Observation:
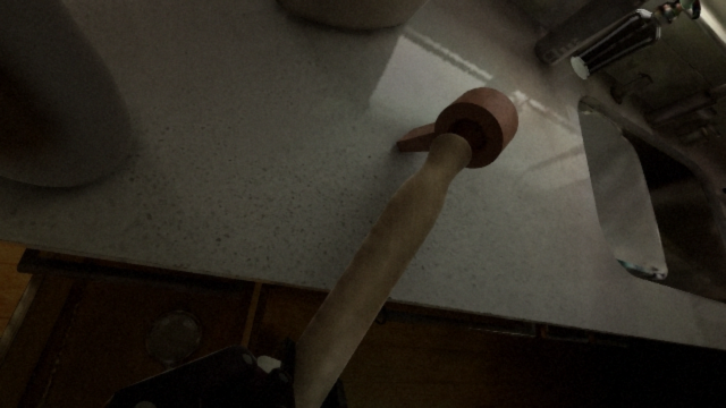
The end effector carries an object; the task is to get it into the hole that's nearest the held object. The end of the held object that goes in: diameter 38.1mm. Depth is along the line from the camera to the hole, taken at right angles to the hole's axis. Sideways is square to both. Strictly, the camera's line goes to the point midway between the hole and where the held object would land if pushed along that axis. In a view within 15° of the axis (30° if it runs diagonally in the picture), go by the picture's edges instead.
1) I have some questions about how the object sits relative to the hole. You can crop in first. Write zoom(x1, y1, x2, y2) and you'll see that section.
zoom(350, 100, 520, 270)
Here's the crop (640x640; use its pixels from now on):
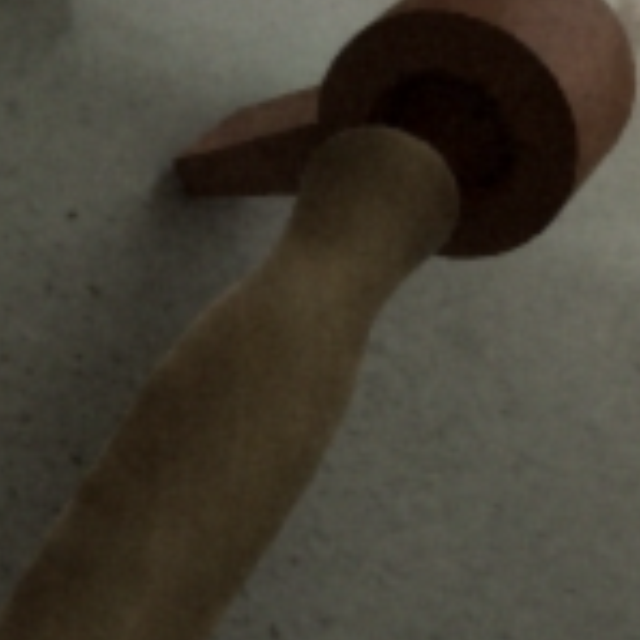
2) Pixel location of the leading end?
(387, 184)
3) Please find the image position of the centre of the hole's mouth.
(436, 143)
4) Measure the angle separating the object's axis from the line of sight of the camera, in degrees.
41
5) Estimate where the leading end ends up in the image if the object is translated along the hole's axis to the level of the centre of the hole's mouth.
(427, 144)
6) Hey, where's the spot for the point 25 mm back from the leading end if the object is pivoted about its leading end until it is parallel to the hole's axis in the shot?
(336, 234)
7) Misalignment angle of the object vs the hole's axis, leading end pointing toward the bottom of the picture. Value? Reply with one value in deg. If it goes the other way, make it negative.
-9
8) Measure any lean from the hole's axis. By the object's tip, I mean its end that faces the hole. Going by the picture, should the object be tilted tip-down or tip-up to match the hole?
tip-down
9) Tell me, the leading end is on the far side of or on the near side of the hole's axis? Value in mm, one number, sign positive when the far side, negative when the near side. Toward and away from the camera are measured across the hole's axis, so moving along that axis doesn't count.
2
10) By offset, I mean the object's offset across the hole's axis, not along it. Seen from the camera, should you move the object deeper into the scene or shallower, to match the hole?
Shallower
